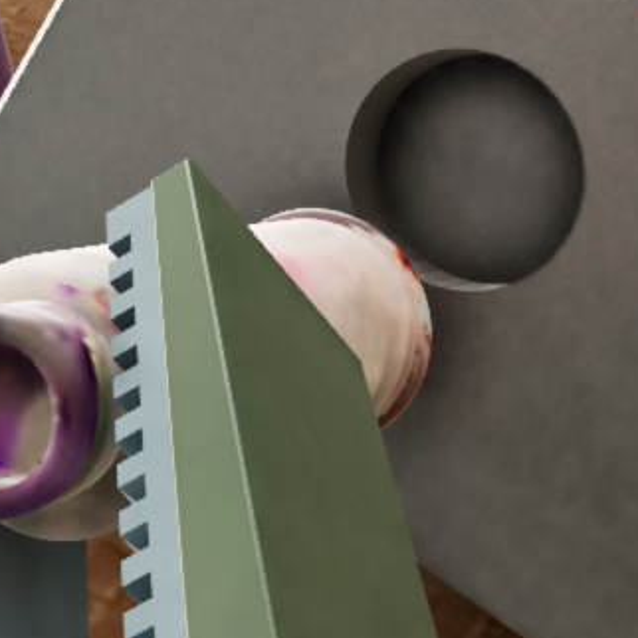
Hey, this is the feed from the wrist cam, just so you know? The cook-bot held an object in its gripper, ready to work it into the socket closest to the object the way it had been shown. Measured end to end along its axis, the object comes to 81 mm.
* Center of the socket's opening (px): (462, 168)
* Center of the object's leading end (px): (320, 325)
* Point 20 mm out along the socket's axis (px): (417, 169)
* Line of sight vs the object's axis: 17 degrees
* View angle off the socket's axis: 13 degrees
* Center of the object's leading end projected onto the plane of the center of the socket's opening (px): (349, 317)
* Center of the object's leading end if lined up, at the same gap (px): (438, 169)
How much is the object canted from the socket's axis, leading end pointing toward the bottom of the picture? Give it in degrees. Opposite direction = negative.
+1
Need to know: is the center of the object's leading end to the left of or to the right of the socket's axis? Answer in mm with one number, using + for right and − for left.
-13
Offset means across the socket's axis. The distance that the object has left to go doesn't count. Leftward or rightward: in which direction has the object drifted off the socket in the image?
Leftward
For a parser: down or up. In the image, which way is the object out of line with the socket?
down
